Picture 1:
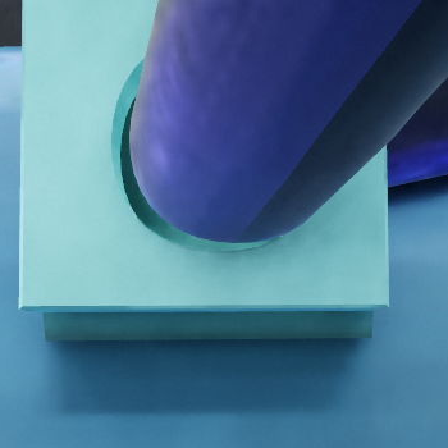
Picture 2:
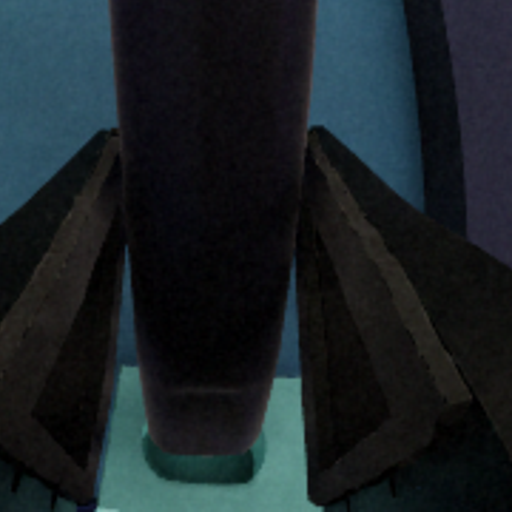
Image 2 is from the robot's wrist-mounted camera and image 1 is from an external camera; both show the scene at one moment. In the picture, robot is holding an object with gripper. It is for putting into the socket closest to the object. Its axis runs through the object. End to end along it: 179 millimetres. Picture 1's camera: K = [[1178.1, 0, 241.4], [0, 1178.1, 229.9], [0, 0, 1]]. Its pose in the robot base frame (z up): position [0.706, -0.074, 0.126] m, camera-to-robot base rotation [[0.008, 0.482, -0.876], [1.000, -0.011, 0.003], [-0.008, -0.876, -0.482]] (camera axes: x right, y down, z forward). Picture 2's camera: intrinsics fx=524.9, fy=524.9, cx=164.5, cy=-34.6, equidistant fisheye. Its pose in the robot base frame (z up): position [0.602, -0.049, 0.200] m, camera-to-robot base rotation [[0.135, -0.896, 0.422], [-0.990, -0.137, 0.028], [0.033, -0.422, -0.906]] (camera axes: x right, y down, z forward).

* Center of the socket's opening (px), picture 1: (221,140)
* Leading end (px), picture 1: (232,143)
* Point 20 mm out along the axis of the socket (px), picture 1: (219,118)
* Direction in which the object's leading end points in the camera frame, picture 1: [-0.16, 0.20, 0.97]
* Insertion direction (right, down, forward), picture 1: [0.00, 0.09, 1.00]
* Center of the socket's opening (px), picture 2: (204,441)
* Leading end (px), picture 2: (205,416)
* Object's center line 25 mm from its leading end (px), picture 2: (206,377)
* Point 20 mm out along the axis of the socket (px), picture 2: (217,409)
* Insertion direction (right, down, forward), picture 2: [-0.13, 0.98, 0.16]
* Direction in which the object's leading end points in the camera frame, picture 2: [0.03, 0.97, 0.25]
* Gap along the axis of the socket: 11 mm
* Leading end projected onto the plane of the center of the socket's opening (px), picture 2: (198,434)
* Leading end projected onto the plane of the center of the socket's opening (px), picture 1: (232,154)
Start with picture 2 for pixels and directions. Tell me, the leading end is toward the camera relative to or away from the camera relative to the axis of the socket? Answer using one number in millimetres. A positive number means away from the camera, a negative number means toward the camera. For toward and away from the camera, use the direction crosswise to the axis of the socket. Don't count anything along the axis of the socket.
2
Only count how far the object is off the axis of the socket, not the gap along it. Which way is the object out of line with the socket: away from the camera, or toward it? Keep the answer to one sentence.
It is out of line away from the camera.
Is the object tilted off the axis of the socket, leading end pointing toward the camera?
No
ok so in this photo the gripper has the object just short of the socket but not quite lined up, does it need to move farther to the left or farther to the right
farther to the right
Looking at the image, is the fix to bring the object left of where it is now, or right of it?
The fix is to bring it right.
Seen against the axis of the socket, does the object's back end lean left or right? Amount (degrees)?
6.9° left
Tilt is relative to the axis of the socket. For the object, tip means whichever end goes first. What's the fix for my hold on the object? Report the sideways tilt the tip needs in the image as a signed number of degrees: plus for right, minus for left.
-6.9°
